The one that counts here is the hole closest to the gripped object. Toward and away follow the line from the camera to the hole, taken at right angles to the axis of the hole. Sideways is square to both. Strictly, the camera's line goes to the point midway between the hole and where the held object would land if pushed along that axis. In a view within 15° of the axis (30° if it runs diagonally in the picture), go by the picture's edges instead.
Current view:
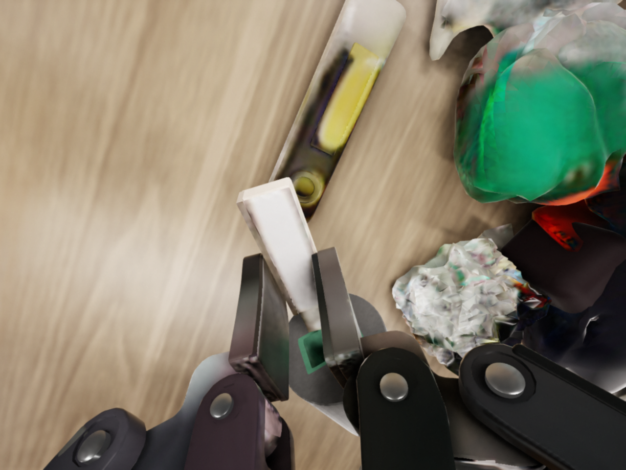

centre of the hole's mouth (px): (329, 341)
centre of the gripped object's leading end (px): (323, 324)
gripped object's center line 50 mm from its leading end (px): (275, 214)
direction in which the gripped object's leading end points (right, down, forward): [0.28, 0.78, 0.57]
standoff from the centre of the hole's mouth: 1.2 mm
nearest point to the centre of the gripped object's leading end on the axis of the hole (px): (328, 339)
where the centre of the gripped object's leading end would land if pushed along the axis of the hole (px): (324, 325)
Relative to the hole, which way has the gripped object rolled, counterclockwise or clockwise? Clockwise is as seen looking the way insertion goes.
clockwise
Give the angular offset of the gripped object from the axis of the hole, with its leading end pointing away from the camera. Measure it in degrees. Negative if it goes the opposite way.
-5
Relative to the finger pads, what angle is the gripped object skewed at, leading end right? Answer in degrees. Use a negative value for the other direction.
0
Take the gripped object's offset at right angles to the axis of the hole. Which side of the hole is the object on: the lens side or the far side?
the far side
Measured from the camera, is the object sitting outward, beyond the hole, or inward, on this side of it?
Outward
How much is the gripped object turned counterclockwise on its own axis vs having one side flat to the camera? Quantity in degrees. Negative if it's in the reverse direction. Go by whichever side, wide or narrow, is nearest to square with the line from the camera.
-13
